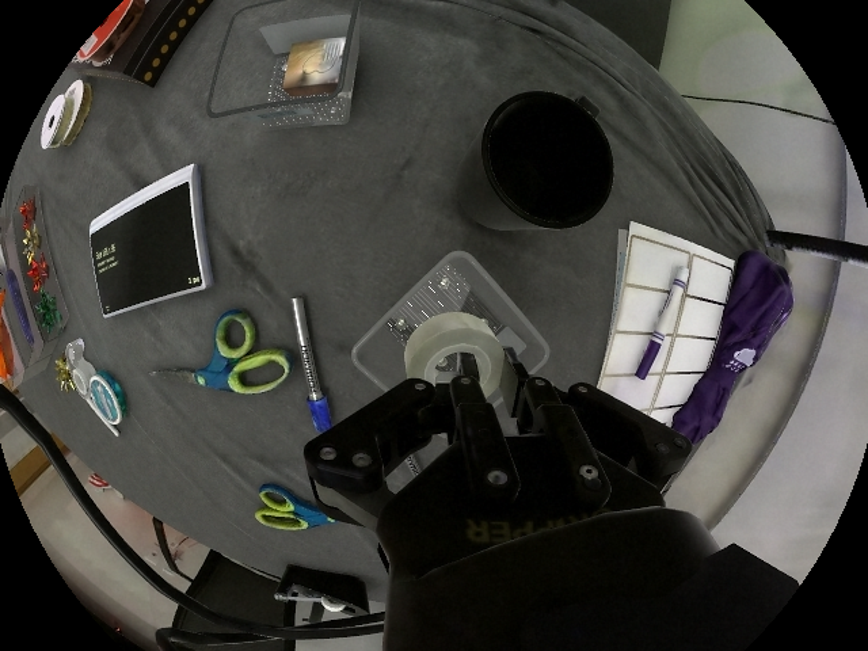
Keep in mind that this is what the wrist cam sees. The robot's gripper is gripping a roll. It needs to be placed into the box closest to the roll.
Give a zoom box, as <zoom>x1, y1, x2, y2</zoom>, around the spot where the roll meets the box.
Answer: <zoom>320, 170, 670, 520</zoom>
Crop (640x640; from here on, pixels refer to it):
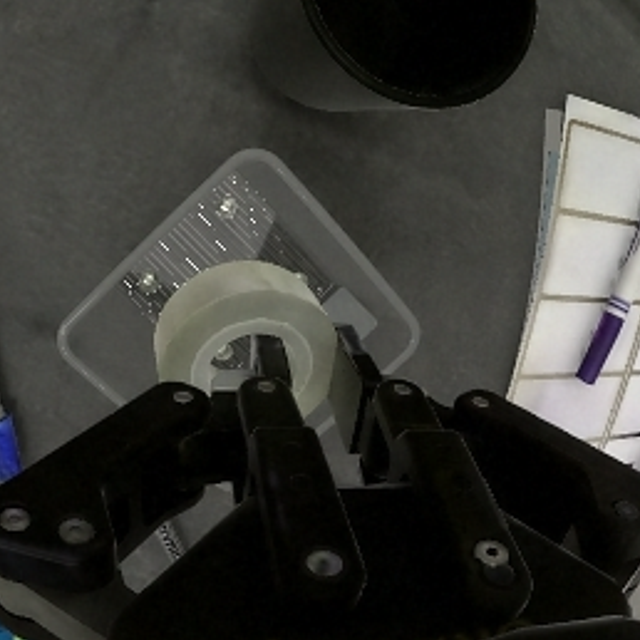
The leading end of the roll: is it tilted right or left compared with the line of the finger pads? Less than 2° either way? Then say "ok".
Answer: Left
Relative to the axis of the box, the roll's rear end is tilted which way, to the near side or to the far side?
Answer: Far side
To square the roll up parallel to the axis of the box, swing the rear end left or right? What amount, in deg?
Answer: 0°
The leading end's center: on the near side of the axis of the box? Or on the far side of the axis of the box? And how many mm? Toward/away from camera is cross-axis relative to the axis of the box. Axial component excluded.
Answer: Near side, 11 mm
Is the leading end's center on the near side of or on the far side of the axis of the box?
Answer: Near side
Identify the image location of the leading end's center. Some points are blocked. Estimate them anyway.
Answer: (243, 336)
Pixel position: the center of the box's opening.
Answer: (247, 341)
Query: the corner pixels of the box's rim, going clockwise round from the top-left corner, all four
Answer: (56, 342), (255, 148), (421, 337), (238, 493)
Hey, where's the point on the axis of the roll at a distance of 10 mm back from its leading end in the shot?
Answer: (249, 354)
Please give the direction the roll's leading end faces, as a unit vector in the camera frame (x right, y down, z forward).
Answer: [-0.14, -0.45, 0.88]
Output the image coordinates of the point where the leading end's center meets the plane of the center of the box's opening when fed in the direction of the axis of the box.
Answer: (235, 314)
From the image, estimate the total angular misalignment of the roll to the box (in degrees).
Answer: 11°
